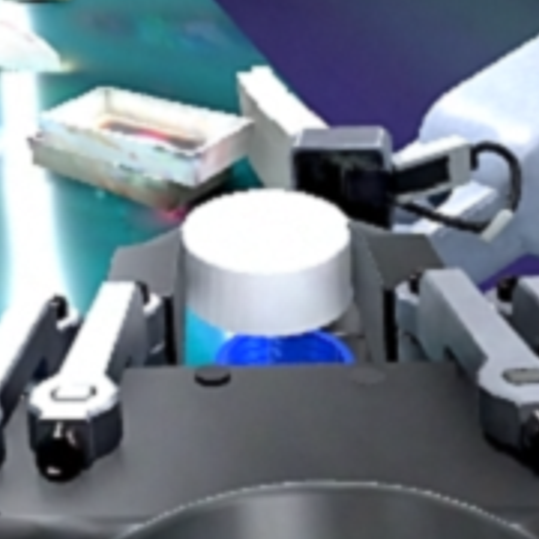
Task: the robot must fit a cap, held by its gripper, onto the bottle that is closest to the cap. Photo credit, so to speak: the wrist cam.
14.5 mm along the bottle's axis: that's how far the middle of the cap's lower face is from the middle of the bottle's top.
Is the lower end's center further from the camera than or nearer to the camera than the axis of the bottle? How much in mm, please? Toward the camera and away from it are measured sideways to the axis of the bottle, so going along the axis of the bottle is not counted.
further, 5.5 mm
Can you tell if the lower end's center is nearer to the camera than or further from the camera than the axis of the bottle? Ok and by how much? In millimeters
further, 5.5 mm
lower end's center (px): [268, 289]
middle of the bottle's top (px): [284, 363]
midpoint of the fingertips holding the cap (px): [264, 235]
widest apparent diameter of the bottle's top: 141 px
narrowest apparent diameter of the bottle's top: 85 px
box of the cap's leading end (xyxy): [183, 248, 354, 337]
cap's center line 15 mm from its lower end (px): [265, 226]
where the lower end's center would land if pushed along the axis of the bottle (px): [270, 348]
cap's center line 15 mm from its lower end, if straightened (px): [265, 226]
